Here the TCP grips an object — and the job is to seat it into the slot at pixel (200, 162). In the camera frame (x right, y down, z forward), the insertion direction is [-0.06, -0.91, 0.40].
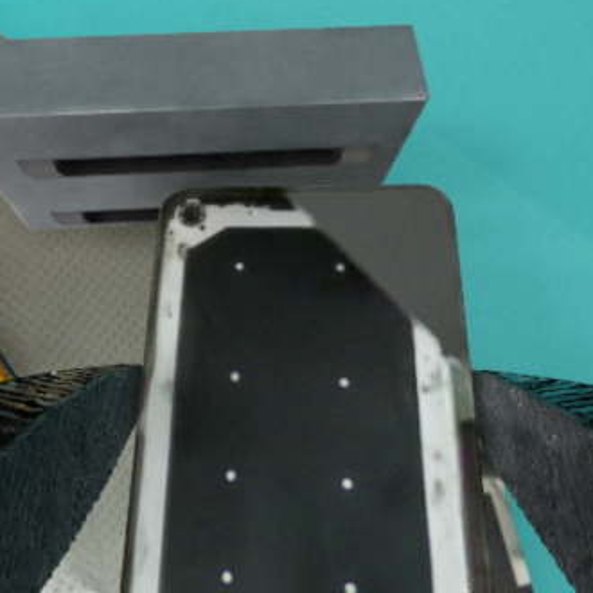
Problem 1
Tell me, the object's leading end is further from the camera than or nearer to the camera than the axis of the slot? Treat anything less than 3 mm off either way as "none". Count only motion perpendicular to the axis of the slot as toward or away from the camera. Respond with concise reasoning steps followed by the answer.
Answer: Leading end at (300, 189), slot at (200, 162)
Gap along the axis ≈ 12.1 mm
Pushed straight in, it lands at (296, 150)
Its miss has a component of 2.9 px nearer to the camera
Scale that way ≈ 1.85 px/mm
Offset = 2.9 / 1.85 = 1.6 mm
Answer: none

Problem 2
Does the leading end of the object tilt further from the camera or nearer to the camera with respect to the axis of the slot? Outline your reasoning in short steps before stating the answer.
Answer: If it were straight, the object would be seen about 63° from end-on
It's seen about 64° from end-on
Its rear end leans 64 - 63 = 1° further from the camera, so its leading end points nearer to the camera
Answer: Nearer

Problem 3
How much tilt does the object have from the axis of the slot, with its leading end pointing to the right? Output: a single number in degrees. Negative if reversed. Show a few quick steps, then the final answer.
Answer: Leading end at (300, 189)
50 mm back along its center line: (300, 377)
If it were straight, that would be at (323, 375)
The difference has a component of 23.3 px to the left
At about 4.21 px/mm, that's 23.3 / 4.21 = 5.5 mm
Its rear end leans asin(5.5 / 50) = 6° that way, so its leading end points to the right
Answer: 6

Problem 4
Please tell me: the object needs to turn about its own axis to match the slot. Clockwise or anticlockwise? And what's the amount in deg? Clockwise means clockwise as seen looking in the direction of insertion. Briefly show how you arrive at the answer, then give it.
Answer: Across its leading end, its midline runs from (178, 191) to (432, 186)
Matched to the slot, that would run from (175, 182) to (427, 195)
So it's rolled about 9° anticlockwise
Answer: Clockwise, 9°

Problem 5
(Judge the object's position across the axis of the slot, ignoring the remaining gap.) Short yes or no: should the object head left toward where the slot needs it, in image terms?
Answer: Yes

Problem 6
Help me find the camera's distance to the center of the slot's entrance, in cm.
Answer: 16.0 cm

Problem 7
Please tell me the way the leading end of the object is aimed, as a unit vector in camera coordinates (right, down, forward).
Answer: [0.05, -0.93, 0.36]

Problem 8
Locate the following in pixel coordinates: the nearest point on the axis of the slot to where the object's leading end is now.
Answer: (201, 200)
